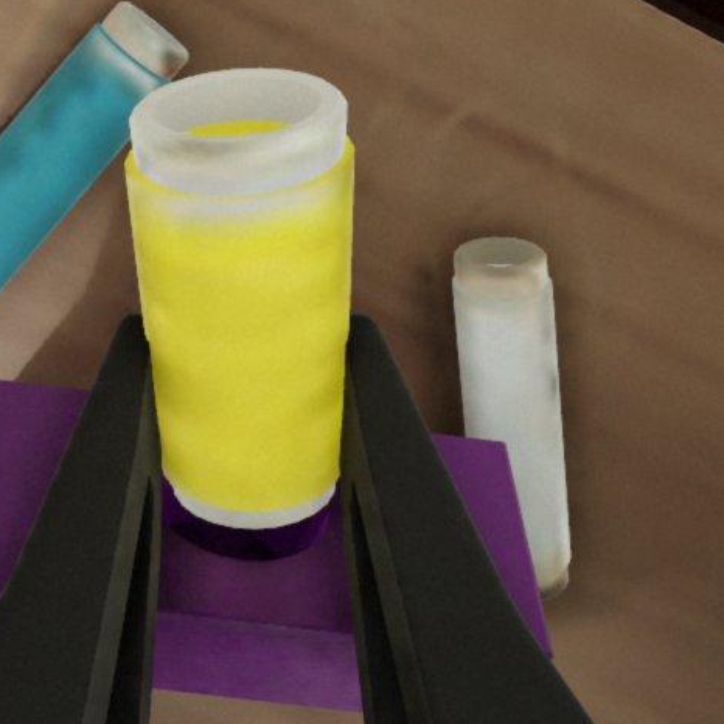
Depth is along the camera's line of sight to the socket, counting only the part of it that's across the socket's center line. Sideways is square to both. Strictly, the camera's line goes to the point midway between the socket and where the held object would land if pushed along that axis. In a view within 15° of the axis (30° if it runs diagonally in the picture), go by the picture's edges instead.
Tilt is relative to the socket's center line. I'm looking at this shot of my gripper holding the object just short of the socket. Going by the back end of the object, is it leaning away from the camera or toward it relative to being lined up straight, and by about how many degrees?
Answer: Away from the camera, 2°
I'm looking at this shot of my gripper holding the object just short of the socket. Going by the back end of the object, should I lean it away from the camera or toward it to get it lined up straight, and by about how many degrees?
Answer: Toward the camera, 2°
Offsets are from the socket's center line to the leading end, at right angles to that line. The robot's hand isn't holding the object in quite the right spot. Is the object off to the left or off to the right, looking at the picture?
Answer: It's off to the right.
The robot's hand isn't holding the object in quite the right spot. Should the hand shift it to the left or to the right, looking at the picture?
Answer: It should shift it to the left.
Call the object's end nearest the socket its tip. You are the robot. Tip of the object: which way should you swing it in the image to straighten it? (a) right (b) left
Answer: b
